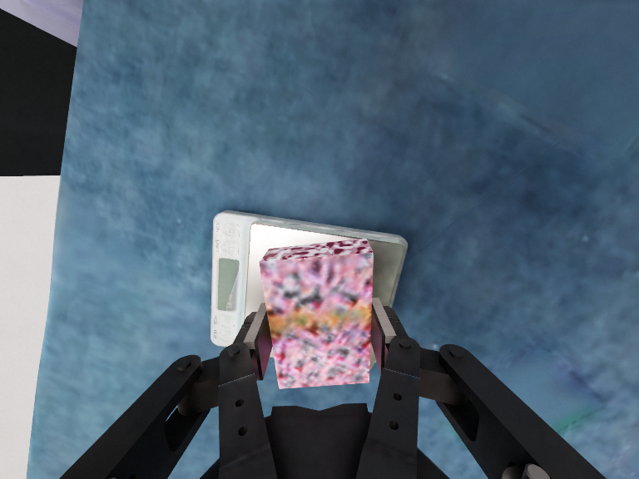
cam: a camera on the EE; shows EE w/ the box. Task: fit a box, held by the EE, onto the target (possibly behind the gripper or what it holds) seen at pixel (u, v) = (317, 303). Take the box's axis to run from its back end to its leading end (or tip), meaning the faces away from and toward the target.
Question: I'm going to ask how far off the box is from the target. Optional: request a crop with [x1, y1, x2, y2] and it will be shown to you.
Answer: [170, 120, 450, 400]
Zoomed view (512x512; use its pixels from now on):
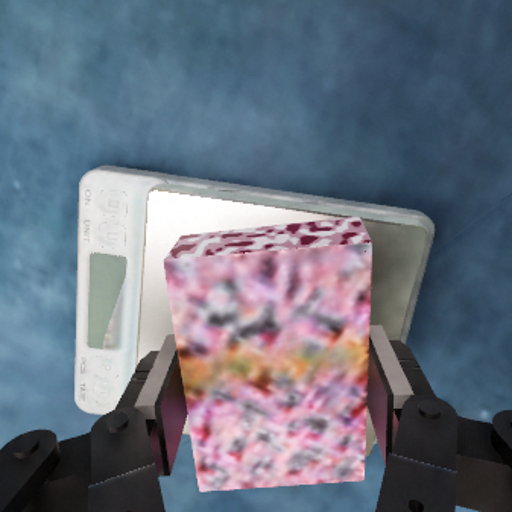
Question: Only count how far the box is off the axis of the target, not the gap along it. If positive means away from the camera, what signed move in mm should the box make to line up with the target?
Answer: +4.1 mm
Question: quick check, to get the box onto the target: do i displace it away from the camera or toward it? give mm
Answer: away from the camera, 4.1 mm
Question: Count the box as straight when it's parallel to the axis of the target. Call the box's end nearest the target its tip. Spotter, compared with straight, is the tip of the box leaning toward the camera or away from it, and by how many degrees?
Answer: Toward the camera, 6°
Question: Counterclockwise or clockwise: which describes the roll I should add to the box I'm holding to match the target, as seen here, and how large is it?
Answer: Clockwise, 12°.
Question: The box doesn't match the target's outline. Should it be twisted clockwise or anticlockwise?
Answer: clockwise
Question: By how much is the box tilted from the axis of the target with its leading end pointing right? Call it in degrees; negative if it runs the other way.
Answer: -1
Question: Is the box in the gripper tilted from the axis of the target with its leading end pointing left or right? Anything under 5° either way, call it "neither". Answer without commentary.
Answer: neither
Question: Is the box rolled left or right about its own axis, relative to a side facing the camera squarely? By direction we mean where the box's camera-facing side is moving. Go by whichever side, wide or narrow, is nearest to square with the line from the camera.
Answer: Left
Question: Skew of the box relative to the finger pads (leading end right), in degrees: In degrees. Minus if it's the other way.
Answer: 0
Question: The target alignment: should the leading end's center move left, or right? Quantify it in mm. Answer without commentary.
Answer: 2.2 mm left
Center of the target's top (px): (269, 335)
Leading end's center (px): (275, 345)
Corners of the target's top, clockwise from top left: (145, 185), (432, 226), (371, 459), (129, 429)
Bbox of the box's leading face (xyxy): [174, 216, 359, 447]
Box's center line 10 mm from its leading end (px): (275, 365)
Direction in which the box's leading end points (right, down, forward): [-0.01, -0.38, 0.92]
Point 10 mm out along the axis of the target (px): (268, 350)
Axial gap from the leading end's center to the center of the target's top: 13.1 mm
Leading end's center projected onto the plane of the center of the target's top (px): (275, 326)
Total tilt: 7°
